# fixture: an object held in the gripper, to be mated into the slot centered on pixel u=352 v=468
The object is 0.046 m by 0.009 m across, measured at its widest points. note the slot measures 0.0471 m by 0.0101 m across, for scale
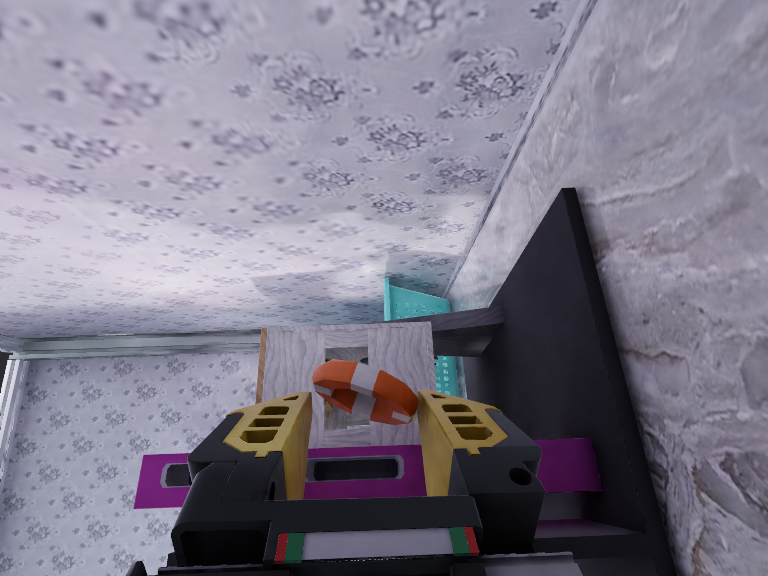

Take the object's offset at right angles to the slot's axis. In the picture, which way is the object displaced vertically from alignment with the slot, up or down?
Up
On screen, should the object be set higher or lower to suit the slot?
lower
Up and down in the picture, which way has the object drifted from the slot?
Up
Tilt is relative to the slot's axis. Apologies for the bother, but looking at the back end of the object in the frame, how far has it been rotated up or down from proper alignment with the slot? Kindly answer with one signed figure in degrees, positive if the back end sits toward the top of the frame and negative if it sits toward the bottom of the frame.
+7°
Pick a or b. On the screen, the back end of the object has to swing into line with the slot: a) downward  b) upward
a
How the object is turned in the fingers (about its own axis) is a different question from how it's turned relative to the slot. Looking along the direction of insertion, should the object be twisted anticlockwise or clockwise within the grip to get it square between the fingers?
anticlockwise
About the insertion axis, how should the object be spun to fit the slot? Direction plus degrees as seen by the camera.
CCW 20°
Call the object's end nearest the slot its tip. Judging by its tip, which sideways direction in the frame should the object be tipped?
Right
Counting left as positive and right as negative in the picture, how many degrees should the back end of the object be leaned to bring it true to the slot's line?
3°
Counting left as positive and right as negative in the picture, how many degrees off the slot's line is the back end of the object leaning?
-3°
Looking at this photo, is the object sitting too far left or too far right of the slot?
It's sitting too far right.
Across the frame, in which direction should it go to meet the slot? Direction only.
left
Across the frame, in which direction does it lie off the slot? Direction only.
right
